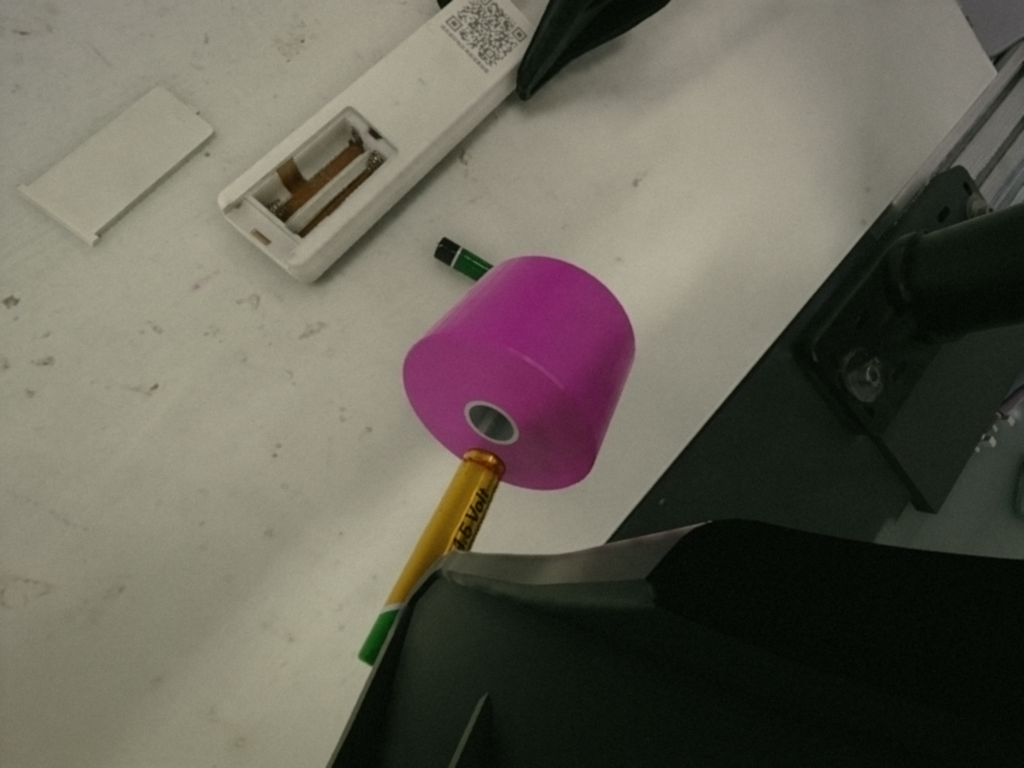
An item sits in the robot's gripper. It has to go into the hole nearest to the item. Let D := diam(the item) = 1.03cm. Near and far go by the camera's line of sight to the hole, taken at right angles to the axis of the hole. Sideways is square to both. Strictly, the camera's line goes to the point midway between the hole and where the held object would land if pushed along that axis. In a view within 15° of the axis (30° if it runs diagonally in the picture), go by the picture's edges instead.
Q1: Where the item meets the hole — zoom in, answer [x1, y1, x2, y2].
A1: [360, 330, 620, 590]
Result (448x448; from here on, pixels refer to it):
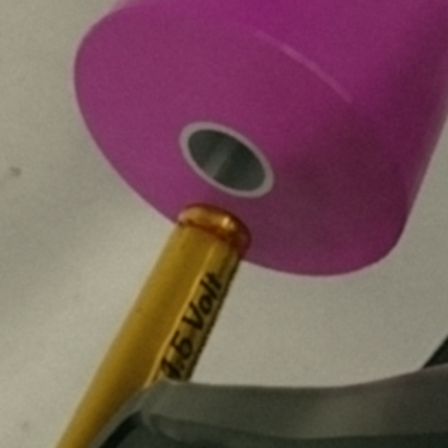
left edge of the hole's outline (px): (188, 137)
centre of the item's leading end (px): (218, 225)

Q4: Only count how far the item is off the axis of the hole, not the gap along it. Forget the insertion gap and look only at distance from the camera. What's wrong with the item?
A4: Too far from the camera.
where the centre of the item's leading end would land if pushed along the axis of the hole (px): (245, 181)

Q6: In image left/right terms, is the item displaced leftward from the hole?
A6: No

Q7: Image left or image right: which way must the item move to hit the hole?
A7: Image left
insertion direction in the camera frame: [0.43, -0.64, 0.63]
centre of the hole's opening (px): (225, 161)

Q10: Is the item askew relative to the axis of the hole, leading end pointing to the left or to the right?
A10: left

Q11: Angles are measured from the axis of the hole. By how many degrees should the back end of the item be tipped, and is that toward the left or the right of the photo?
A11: 5°, toward the left.
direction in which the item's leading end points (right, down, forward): [0.35, -0.68, 0.64]
